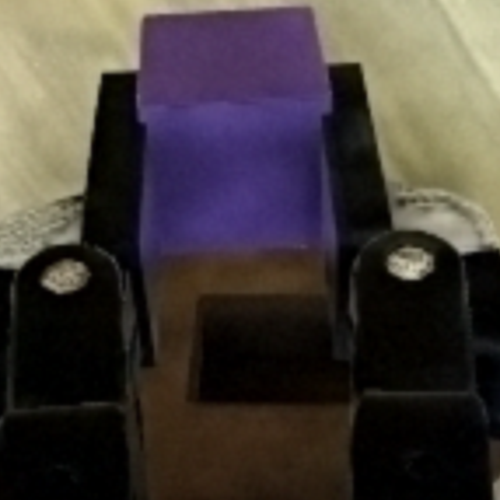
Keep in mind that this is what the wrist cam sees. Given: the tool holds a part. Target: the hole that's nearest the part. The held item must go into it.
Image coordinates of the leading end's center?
[238, 197]
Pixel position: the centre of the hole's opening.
[272, 346]
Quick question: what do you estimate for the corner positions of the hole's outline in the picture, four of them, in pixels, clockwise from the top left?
[198, 294], [351, 294], [356, 403], [184, 402]
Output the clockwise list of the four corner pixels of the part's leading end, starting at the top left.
[154, 153], [314, 143], [332, 246], [151, 257]
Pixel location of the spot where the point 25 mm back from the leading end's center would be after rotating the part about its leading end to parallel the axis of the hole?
[231, 52]
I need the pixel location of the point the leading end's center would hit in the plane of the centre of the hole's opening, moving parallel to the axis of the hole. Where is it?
[245, 364]
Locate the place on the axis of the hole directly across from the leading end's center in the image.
[268, 180]
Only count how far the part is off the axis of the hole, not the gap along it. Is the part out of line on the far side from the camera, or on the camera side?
On the camera side, 4 mm.
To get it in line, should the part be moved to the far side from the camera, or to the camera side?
To the far side from the camera, 4 mm.
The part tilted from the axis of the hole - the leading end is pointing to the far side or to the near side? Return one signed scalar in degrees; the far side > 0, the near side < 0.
2
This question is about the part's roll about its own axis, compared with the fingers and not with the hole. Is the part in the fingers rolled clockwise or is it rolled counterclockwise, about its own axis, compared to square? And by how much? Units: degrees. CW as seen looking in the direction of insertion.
counterclockwise, 2 degrees
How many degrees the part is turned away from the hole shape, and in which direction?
5° counterclockwise
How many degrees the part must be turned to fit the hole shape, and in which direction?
5° clockwise
